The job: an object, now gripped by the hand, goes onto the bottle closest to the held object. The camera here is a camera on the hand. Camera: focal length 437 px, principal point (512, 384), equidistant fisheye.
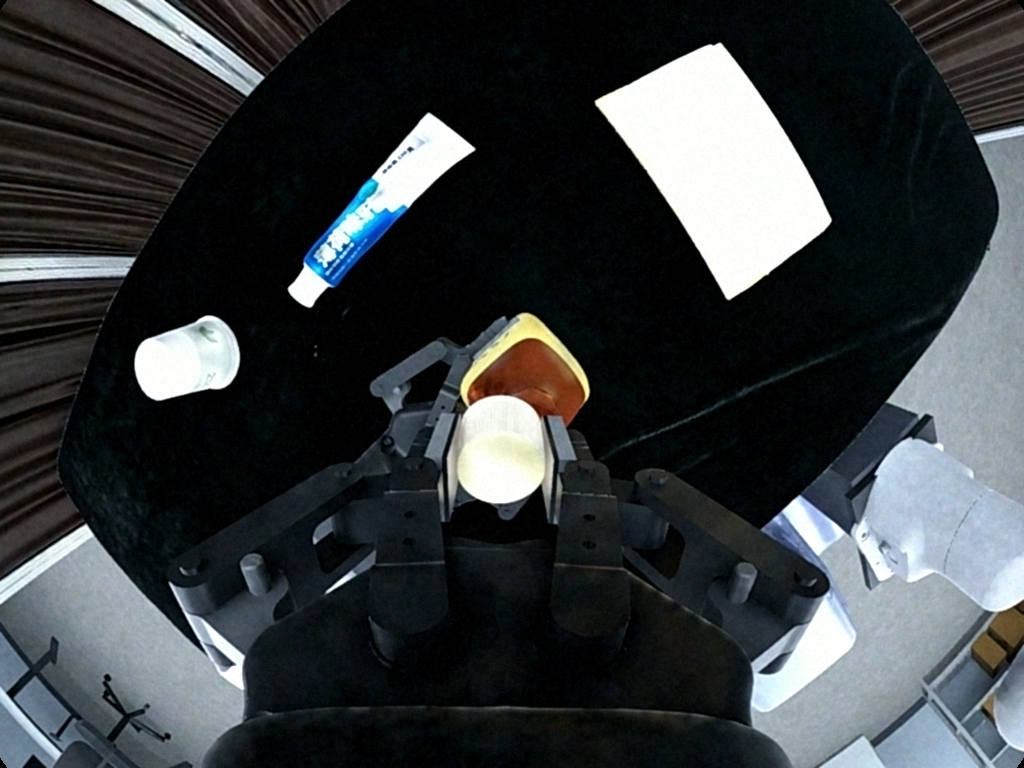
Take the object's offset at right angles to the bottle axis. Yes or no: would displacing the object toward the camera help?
No

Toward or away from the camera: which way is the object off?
Toward the camera

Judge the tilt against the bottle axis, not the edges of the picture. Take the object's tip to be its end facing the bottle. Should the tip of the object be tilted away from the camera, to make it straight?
Yes

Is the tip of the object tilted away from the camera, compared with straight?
No

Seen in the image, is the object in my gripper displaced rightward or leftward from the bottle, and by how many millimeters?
Leftward, 12 mm

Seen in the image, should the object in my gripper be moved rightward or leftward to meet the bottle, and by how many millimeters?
Rightward, 12 mm

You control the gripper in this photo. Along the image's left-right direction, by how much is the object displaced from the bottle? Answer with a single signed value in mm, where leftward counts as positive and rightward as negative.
+12 mm
